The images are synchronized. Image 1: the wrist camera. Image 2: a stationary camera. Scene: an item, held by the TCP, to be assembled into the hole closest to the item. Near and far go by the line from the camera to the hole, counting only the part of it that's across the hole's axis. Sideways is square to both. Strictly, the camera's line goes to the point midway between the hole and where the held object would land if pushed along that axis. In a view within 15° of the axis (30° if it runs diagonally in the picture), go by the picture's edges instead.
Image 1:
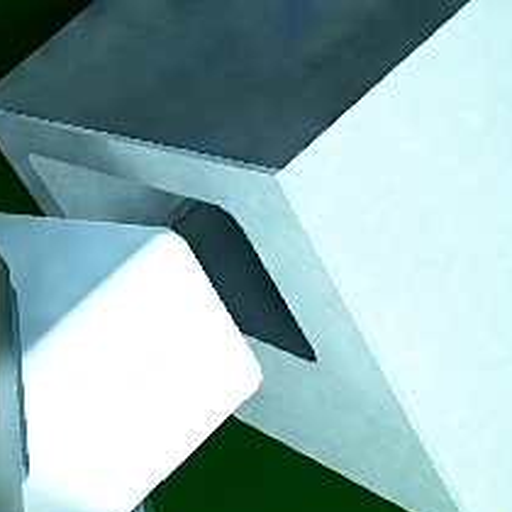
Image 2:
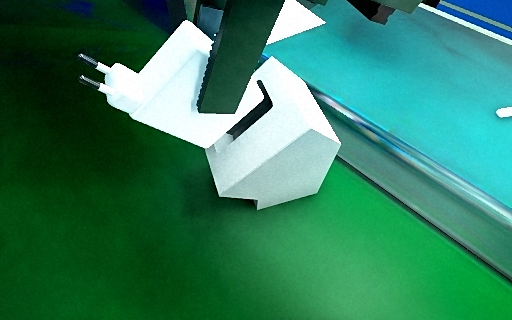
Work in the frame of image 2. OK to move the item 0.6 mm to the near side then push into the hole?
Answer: No. Swing the item's rear end 6° toward the bottom of the picture, pivoting on its leading end. Turn it 5° clockwise, as seen from its rear end. Then make that move, and push it straight in.
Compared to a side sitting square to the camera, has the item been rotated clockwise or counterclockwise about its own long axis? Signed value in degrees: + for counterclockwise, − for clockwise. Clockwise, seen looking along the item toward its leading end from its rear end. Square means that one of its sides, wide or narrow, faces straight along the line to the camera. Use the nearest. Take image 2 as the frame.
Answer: -25
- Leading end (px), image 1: (112, 280)
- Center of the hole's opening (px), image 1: (156, 247)
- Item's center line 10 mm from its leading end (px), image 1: (64, 322)
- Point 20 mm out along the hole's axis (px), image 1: (58, 334)
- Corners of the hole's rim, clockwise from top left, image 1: (22, 151), (231, 209), (324, 368), (104, 273)
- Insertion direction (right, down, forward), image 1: [0.74, -0.66, 0.14]
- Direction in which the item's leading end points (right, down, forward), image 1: [0.73, -0.64, 0.25]
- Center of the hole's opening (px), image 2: (238, 117)
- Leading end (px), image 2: (229, 113)
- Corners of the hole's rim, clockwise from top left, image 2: (208, 127), (260, 77), (274, 106), (217, 154)
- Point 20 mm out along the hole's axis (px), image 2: (218, 109)
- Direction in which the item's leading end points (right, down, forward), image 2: [0.57, 0.26, 0.78]
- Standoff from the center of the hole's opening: 8.6 mm
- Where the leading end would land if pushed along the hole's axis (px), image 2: (237, 116)
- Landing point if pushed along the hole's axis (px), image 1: (153, 243)
